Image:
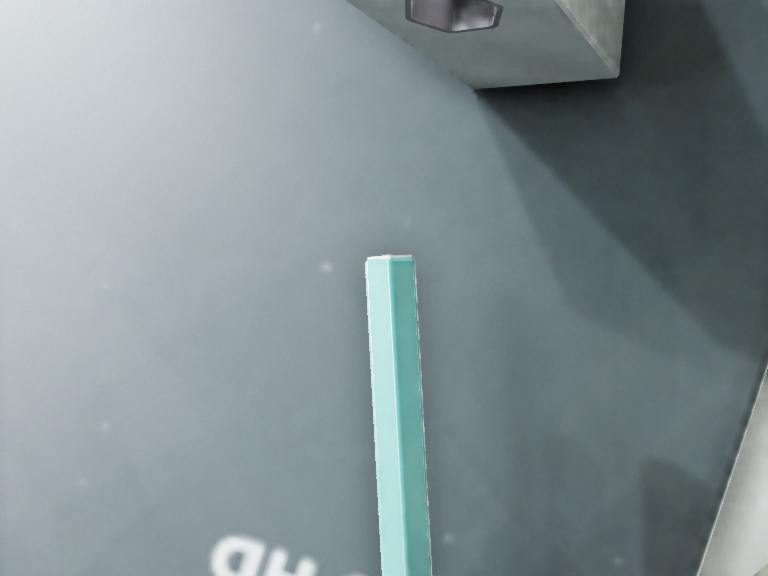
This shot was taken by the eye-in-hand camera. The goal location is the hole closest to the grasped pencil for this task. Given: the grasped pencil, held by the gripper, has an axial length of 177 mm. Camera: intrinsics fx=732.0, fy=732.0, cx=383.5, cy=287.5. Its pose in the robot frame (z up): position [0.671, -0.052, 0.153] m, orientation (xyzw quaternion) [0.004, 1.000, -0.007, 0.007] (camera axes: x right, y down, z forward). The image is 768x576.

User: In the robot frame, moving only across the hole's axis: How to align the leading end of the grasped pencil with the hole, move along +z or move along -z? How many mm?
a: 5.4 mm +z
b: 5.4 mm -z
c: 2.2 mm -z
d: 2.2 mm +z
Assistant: d
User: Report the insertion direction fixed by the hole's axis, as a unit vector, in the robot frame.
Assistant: [-0.09, -1.00, 0.00]
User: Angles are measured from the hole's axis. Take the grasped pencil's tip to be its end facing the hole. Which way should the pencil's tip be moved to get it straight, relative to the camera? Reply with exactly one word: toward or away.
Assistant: away
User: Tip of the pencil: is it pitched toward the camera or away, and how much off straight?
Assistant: Toward, 1.5°
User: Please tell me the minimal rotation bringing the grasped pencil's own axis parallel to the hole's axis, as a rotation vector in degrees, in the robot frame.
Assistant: [1, 0, -8]
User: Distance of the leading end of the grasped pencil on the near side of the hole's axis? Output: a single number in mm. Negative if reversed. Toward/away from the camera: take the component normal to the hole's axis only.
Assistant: -2.1
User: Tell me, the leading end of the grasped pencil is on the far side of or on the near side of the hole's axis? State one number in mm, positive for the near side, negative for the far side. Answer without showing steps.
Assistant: -2.1
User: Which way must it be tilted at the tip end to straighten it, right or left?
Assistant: right
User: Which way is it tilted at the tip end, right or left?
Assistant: left
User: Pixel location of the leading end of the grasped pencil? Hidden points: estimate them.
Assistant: (389, 254)
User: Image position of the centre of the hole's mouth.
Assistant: (453, 13)
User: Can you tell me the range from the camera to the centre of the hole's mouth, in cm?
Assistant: 10.5 cm
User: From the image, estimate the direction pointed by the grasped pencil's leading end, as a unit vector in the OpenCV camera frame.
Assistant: [-0.05, -1.00, -0.01]
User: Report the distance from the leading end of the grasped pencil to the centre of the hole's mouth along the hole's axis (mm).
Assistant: 32.9 mm
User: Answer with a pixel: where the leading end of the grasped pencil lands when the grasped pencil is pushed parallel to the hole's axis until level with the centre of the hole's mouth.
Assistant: (410, 16)
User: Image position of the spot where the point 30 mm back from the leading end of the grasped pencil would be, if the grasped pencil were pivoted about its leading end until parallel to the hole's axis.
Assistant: (371, 474)
